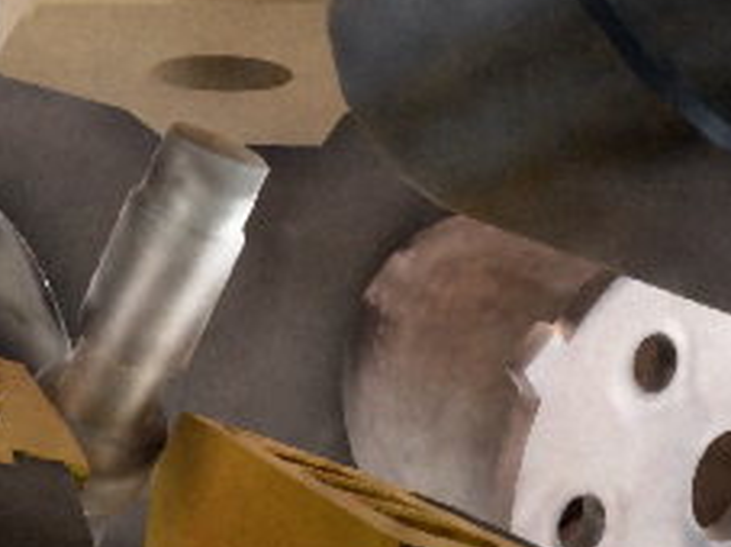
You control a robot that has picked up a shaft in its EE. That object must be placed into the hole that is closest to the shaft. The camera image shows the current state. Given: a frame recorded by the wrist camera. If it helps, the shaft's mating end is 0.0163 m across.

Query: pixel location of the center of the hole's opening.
[221, 75]

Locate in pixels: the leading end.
[220, 143]

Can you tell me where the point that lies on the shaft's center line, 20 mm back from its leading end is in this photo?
[158, 280]

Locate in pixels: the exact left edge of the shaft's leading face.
[169, 121]

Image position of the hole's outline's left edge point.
[148, 72]

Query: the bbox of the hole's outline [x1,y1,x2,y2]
[149, 55, 293, 91]

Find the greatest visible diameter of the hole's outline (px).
145

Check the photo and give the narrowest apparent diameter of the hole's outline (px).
36

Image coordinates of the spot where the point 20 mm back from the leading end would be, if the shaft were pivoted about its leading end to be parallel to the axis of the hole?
[214, 304]

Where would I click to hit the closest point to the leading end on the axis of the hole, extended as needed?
[218, 145]

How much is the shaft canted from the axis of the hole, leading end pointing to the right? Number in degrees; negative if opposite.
22

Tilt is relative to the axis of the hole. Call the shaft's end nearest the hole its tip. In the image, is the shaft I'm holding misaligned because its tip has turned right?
Yes

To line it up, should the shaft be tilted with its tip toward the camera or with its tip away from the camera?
Tilt it 19° with its tip away from the camera.

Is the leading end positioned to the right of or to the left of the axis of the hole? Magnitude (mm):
0 mm
